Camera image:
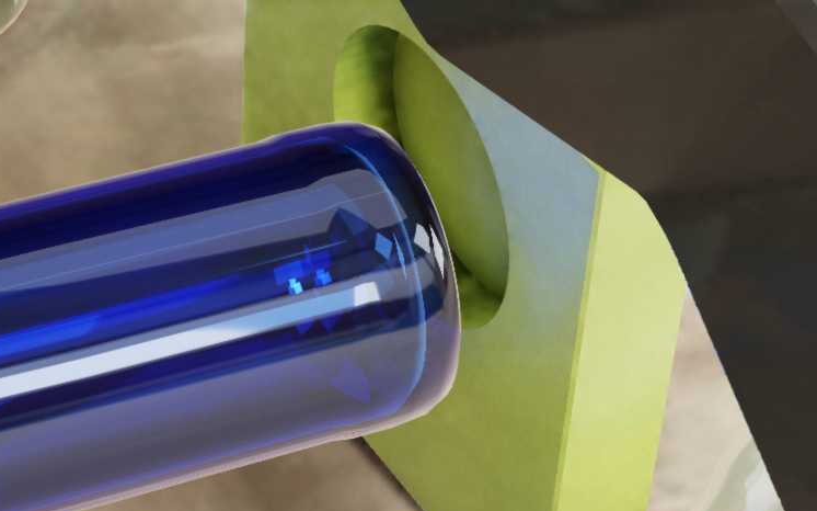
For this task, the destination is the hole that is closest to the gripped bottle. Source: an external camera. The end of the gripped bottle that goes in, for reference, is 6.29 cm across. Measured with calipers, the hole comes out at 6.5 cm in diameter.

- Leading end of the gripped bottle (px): (408,260)
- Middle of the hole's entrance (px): (418,178)
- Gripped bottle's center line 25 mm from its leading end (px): (294,290)
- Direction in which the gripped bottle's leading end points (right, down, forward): [0.91, -0.24, 0.34]
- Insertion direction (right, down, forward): [0.84, -0.34, 0.43]
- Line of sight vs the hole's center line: 64°
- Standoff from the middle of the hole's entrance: 5 mm
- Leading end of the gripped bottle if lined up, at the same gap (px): (395,187)
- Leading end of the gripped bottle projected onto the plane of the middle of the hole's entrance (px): (430,250)
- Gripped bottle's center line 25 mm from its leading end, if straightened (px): (303,302)
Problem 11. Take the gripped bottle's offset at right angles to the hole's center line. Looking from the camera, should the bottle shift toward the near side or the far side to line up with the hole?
Near side
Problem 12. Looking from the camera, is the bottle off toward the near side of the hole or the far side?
Far side
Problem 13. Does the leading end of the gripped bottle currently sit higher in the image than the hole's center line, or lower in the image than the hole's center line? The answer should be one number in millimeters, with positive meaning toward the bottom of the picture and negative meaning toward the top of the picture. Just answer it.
15
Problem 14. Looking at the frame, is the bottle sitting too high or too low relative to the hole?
Too low
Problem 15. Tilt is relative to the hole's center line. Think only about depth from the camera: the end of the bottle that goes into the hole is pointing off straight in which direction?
Toward the camera
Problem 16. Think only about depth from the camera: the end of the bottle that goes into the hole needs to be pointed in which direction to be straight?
Away from the camera
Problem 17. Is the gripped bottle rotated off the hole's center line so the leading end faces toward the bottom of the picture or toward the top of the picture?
Down
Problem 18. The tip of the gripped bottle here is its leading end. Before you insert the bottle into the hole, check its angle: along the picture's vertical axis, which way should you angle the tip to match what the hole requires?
Up
